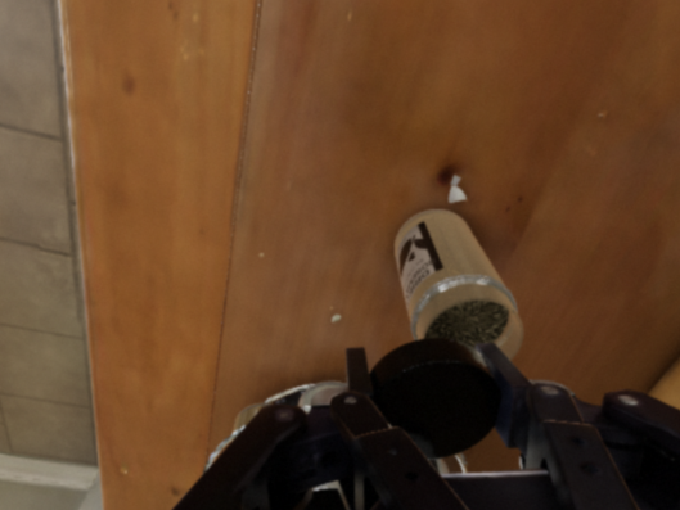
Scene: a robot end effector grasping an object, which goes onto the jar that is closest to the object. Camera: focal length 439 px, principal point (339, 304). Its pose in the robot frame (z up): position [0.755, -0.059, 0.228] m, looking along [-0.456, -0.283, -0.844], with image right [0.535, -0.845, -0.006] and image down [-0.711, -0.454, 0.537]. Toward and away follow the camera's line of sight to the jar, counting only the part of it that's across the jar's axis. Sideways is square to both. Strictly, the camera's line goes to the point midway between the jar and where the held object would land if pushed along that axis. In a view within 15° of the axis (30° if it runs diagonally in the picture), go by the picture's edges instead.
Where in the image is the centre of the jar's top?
(471, 341)

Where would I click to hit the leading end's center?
(427, 389)

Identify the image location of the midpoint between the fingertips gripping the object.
(418, 367)

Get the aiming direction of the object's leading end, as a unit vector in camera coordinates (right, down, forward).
[-0.05, -0.51, 0.86]

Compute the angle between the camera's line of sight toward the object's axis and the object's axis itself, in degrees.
44

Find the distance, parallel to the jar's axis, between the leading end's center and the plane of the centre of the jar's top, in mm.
21.3 mm

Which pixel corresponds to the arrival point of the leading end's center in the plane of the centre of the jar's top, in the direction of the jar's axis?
(418, 351)

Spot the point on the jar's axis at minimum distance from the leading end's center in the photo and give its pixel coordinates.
(486, 378)

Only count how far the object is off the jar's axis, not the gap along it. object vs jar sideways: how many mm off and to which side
20.6 mm, left

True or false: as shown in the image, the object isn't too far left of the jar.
False

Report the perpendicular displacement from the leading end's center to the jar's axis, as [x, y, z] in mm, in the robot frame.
[15.1, -14.2, 0.0]

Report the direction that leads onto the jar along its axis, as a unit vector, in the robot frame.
[0.00, 0.00, -1.00]

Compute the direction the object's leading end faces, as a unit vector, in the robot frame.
[-0.05, 0.03, -1.00]

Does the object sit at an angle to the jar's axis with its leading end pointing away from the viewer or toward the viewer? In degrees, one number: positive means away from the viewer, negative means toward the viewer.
0
